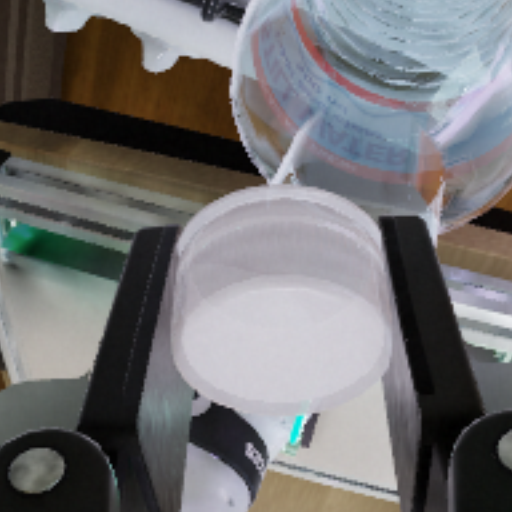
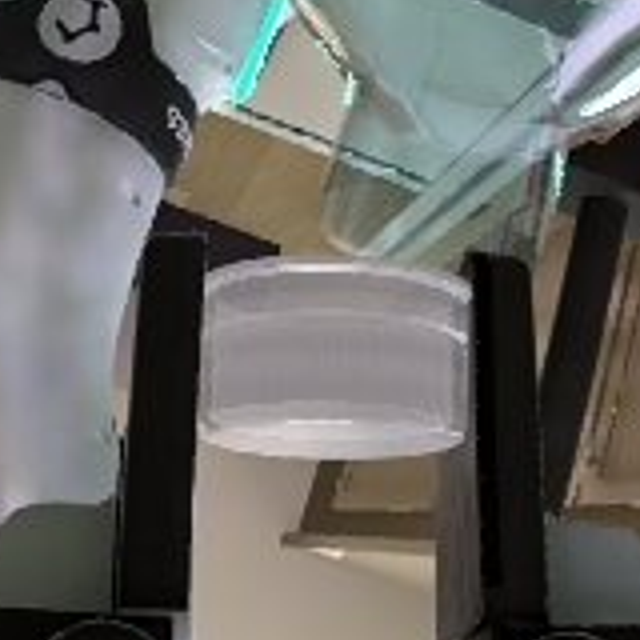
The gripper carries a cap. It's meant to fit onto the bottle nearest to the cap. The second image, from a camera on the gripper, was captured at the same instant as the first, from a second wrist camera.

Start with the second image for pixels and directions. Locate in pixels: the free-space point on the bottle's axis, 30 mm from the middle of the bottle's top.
(346, 523)
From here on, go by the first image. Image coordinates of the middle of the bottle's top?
(348, 232)
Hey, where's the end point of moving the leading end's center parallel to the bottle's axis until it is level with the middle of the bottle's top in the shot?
(295, 230)
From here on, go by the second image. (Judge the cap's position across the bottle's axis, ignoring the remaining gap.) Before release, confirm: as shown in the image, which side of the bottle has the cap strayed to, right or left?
Left
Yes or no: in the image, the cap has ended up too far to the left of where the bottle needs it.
Yes
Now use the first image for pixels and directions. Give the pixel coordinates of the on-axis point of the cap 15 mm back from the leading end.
(283, 359)
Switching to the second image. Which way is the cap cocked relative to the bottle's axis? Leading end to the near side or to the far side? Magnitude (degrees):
near side, 3°
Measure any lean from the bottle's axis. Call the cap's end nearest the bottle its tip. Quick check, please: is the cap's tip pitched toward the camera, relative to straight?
Yes
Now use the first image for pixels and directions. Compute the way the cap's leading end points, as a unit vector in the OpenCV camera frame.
[-0.05, -0.66, 0.75]
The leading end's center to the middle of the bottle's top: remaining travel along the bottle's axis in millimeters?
8.2 mm
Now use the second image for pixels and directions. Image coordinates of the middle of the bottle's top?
(426, 242)
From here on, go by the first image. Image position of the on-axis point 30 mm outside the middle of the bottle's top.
(299, 407)
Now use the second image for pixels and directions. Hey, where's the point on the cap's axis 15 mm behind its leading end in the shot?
(330, 443)
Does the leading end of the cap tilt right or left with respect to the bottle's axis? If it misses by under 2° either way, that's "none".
left
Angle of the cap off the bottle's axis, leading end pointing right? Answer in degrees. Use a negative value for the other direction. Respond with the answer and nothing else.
-15
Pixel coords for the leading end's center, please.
(333, 295)
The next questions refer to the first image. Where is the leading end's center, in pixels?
(281, 269)
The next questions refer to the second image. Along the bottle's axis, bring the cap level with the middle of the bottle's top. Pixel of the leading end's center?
(355, 223)
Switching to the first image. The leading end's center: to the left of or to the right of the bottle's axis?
left
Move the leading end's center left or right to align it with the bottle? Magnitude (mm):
right, 7.1 mm
